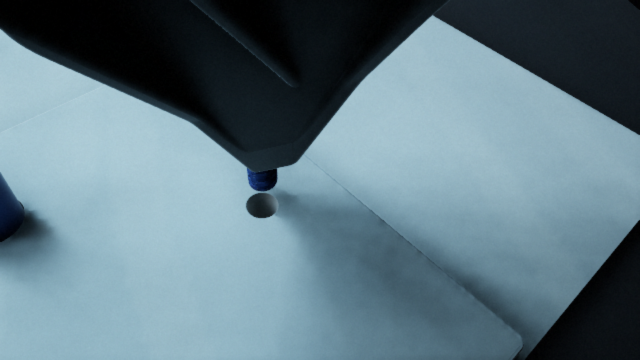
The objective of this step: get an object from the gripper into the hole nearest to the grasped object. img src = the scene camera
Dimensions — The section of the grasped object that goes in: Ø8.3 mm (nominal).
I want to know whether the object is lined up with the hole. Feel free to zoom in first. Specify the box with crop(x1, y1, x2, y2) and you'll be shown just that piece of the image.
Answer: crop(200, 150, 300, 250)
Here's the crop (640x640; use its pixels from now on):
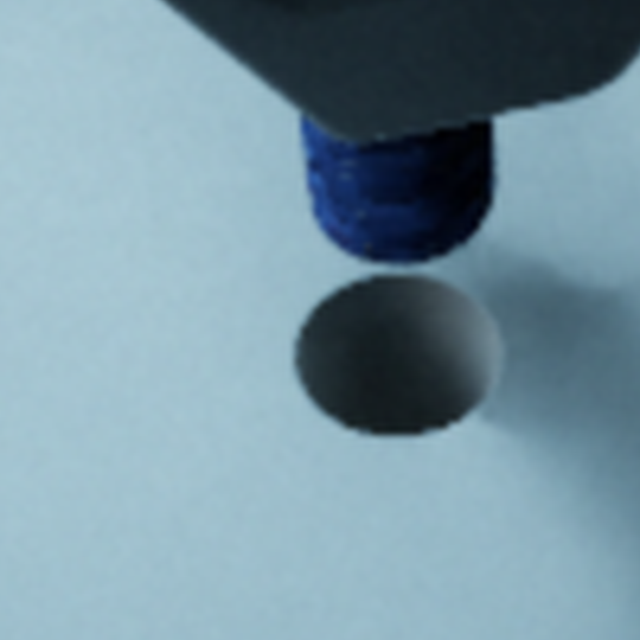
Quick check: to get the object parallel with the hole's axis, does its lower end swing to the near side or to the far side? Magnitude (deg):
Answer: near side, 7.5°
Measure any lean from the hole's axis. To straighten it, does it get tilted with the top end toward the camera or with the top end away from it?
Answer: Top away
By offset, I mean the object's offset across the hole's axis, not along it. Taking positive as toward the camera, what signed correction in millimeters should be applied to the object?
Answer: +4.1 mm
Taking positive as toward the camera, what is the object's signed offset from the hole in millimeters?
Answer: -4.1 mm
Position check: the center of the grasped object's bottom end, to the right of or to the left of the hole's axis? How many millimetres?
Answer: right, 0.4 mm
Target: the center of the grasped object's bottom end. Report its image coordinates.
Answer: [402, 187]
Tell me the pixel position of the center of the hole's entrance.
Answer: [398, 352]
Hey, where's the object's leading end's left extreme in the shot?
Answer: [306, 192]
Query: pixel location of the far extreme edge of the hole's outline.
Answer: [395, 272]
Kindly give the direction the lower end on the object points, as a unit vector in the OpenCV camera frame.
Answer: [-0.05, 0.53, 0.85]
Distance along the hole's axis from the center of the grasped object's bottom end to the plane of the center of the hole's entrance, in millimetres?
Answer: 6.6 mm
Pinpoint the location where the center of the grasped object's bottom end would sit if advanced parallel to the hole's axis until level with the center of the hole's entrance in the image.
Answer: [405, 280]
